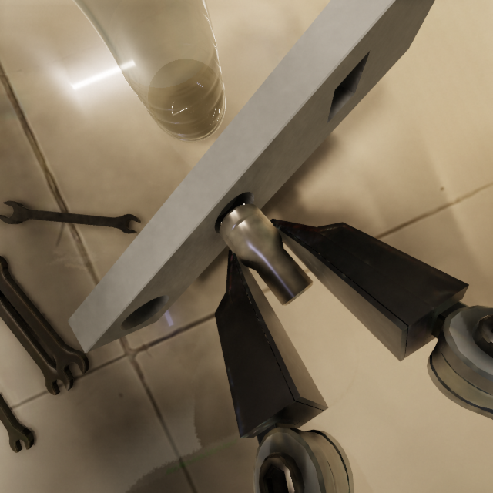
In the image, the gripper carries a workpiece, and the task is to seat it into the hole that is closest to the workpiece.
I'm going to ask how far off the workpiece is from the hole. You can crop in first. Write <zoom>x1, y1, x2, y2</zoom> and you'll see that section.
<zoom>160, 140, 340, 320</zoom>
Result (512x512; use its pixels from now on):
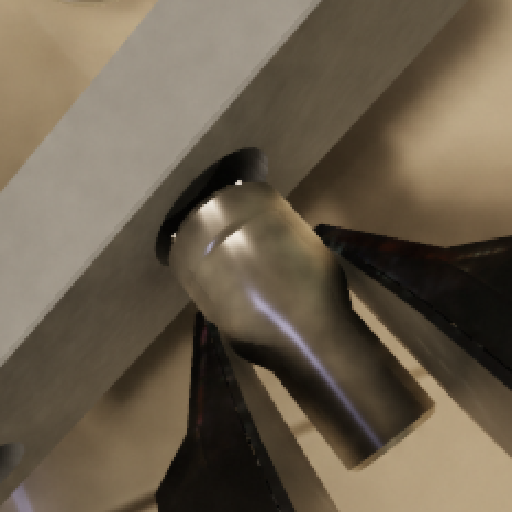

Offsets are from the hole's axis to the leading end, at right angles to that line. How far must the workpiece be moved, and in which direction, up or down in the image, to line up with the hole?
1.2 mm up

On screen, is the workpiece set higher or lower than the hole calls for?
lower

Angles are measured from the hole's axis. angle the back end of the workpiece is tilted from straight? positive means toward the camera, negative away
+7°

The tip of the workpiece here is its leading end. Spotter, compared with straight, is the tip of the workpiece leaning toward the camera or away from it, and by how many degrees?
Away from the camera, 7°

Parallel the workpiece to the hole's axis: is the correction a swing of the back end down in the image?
no

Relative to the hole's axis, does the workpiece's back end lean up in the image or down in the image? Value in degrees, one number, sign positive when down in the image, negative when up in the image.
6

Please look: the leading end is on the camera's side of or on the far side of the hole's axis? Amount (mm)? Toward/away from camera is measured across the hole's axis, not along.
far side, 1.2 mm

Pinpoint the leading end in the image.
[218, 225]

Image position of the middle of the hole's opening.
[214, 211]

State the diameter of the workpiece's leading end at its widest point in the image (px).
126 px

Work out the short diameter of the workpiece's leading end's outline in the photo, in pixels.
62 px

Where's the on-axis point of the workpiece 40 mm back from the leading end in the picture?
[385, 429]

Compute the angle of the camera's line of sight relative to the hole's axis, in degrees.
66°

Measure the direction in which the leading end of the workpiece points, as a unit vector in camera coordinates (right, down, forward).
[-0.58, -0.74, 0.34]

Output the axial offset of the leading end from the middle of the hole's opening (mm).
1.7 mm

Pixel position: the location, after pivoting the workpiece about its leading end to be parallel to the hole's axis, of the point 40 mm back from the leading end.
[406, 408]

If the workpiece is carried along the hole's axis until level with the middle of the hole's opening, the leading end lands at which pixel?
[211, 218]

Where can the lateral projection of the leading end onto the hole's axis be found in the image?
[221, 217]
